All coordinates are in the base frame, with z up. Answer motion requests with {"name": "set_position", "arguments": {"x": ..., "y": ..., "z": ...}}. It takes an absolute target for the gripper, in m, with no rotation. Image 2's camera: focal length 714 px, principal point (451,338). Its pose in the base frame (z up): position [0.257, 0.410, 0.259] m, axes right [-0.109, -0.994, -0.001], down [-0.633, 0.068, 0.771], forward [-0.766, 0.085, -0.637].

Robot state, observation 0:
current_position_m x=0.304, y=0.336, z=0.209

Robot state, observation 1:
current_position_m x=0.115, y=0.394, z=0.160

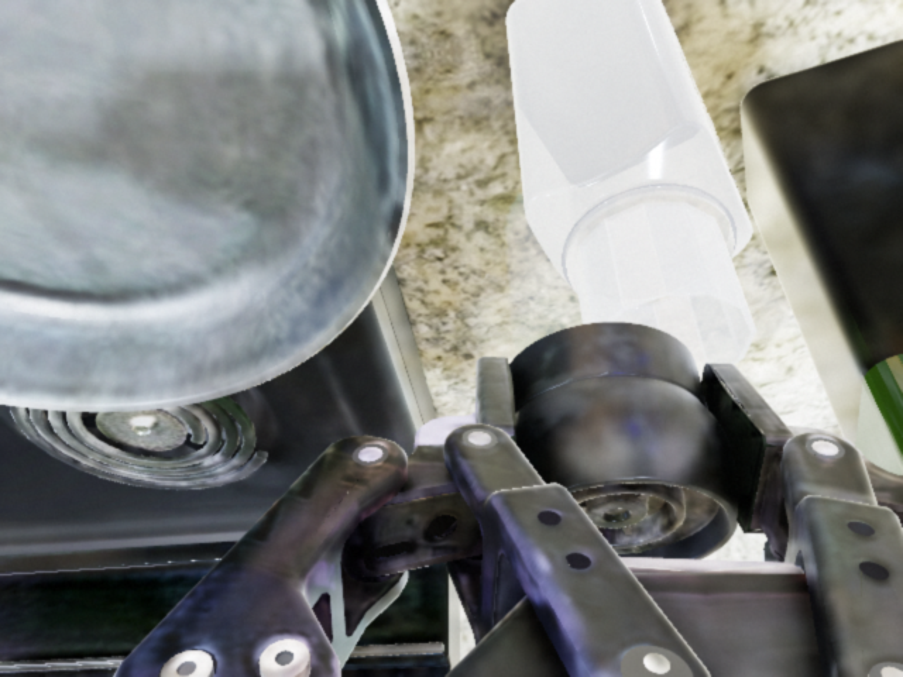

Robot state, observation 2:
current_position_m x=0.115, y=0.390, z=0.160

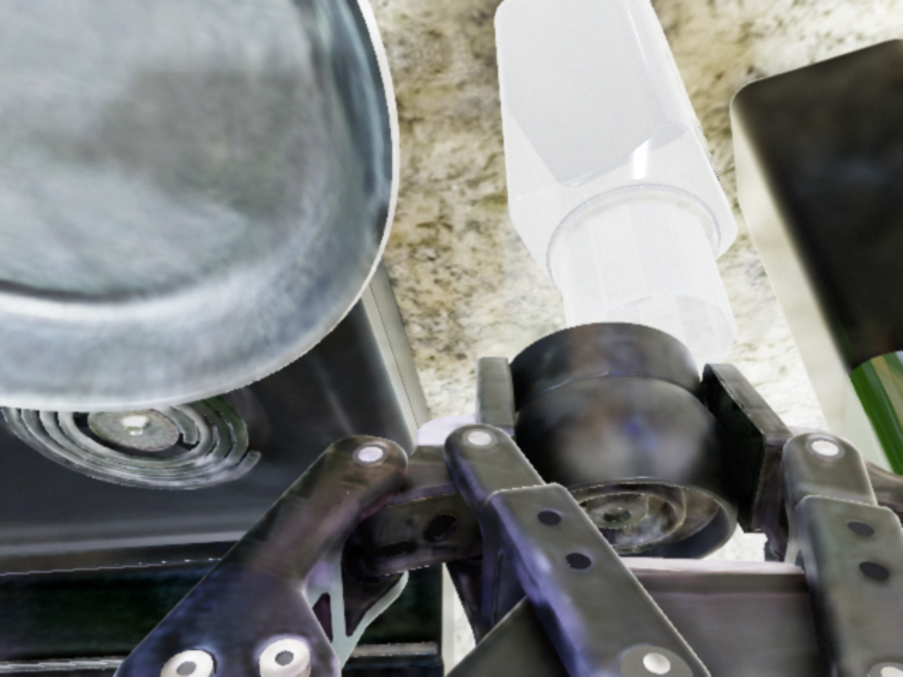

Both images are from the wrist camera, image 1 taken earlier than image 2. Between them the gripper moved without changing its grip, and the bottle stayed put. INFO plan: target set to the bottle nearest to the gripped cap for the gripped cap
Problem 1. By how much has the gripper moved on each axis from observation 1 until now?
x=0.000, y=-0.004, z=0.000

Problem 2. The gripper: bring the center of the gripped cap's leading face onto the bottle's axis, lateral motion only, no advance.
{"name": "set_position", "arguments": {"x": 0.114, "y": 0.375, "z": 0.160}}

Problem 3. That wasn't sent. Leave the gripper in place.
{"name": "set_position", "arguments": {"x": 0.115, "y": 0.390, "z": 0.160}}
